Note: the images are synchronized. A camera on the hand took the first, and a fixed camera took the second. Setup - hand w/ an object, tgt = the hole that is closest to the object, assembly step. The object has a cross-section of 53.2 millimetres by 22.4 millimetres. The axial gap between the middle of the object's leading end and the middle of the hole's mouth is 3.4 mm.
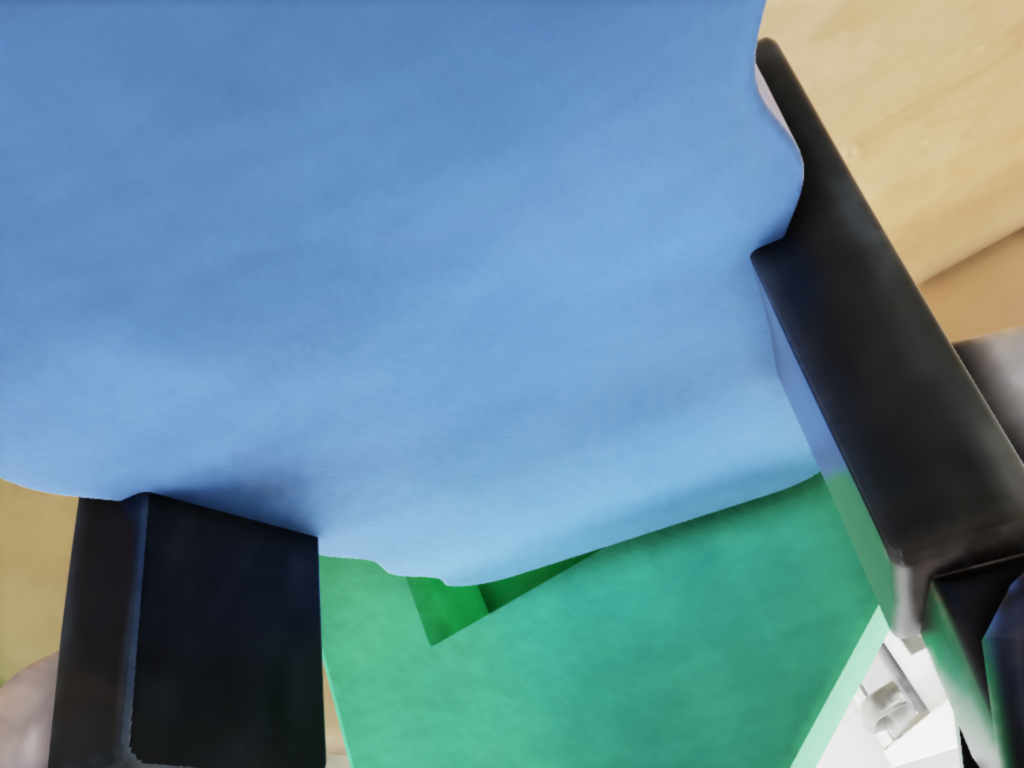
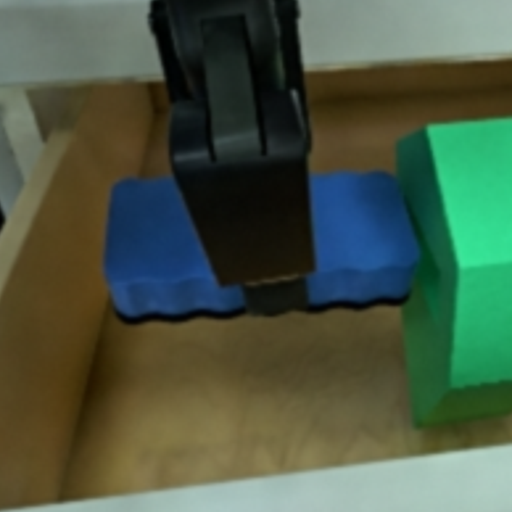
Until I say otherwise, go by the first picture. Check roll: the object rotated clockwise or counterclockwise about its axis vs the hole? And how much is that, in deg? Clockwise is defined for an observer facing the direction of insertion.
Clockwise, 12°
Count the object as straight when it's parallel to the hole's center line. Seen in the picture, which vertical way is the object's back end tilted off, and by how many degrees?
Down, 5°
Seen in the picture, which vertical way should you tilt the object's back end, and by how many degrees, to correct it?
Up, 5°
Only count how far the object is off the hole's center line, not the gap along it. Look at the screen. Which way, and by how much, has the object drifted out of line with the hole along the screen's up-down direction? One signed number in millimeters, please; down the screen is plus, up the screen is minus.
-1.4 mm
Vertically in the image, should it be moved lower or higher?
Lower
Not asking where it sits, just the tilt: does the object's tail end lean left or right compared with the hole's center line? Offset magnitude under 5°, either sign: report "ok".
ok
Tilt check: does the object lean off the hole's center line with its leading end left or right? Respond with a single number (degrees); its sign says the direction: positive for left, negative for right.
1
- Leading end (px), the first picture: (615, 462)
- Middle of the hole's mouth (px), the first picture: (554, 488)
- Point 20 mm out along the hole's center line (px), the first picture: (501, 442)
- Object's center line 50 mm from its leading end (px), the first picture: (468, 325)
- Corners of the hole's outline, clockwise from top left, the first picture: (382, 511), (674, 335), (759, 459), (429, 648)
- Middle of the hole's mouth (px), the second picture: (419, 255)
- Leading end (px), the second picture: (405, 235)
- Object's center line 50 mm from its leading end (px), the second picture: (274, 242)
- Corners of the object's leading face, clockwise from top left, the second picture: (397, 174), (423, 257), (413, 298), (389, 216)
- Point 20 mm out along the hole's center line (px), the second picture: (367, 261)
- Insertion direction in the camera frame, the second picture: [0.98, -0.12, 0.14]
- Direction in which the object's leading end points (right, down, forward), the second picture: [0.98, -0.07, 0.21]
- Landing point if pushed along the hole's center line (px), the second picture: (413, 234)
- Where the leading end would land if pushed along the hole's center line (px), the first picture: (621, 470)
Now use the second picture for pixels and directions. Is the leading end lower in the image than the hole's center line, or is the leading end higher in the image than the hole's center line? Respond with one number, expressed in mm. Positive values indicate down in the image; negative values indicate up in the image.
-8.2
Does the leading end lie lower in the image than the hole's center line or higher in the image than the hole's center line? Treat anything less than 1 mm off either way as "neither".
Higher
